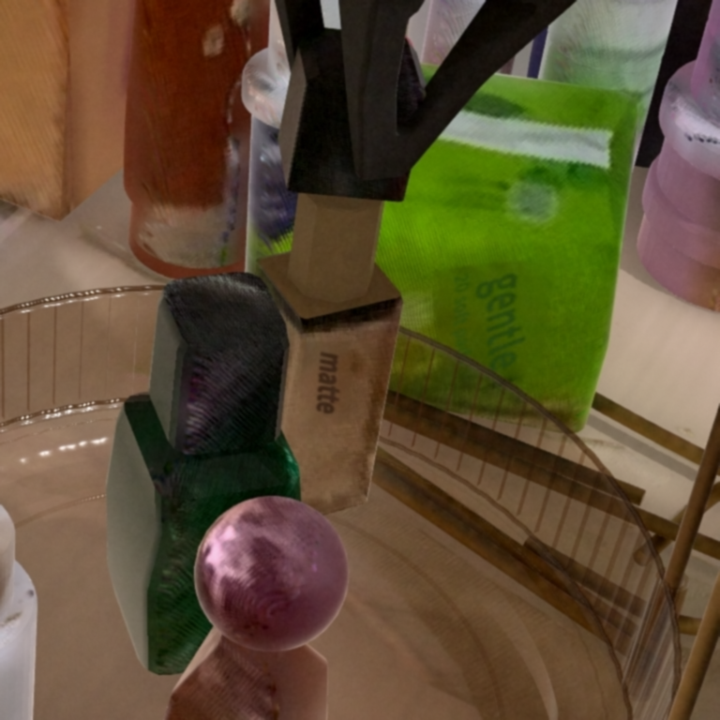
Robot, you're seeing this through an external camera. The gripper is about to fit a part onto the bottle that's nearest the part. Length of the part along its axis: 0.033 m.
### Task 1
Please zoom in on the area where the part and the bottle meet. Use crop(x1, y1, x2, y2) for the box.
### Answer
crop(250, 80, 430, 260)
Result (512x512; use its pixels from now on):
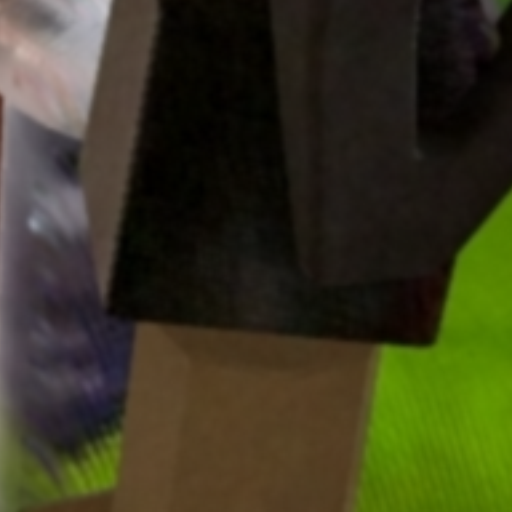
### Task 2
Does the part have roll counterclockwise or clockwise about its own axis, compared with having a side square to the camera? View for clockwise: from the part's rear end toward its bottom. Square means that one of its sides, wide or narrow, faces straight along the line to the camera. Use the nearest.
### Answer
counterclockwise
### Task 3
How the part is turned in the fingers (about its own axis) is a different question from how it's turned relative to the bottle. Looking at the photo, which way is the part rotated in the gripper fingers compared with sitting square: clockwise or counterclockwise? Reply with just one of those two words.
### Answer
clockwise
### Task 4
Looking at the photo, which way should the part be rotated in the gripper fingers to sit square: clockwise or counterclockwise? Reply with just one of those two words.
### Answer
counterclockwise
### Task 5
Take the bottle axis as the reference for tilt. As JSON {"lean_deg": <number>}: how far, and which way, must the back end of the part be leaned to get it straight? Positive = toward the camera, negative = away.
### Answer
{"lean_deg": 3}
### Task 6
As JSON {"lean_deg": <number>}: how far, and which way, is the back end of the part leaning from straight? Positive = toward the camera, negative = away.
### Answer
{"lean_deg": -3}
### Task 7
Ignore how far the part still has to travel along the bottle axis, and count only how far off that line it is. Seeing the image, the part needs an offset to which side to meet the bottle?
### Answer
The right
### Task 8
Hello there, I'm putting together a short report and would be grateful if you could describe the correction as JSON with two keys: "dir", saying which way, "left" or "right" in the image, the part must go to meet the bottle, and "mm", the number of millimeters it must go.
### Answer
{"dir": "right", "mm": 1.6}
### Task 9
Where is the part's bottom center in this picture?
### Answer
(255, 251)
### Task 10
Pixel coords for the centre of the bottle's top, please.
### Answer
(264, 306)
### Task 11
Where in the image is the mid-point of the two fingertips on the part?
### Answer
(287, 184)
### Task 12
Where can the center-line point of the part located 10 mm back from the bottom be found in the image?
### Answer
(276, 159)
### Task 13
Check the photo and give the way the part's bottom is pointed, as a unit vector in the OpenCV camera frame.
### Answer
[-0.19, 0.78, 0.59]
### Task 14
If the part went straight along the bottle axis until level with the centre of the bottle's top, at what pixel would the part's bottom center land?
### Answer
(248, 298)
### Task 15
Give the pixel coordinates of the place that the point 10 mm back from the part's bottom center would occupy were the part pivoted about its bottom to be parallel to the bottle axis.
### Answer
(269, 161)
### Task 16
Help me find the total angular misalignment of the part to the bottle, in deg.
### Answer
5°
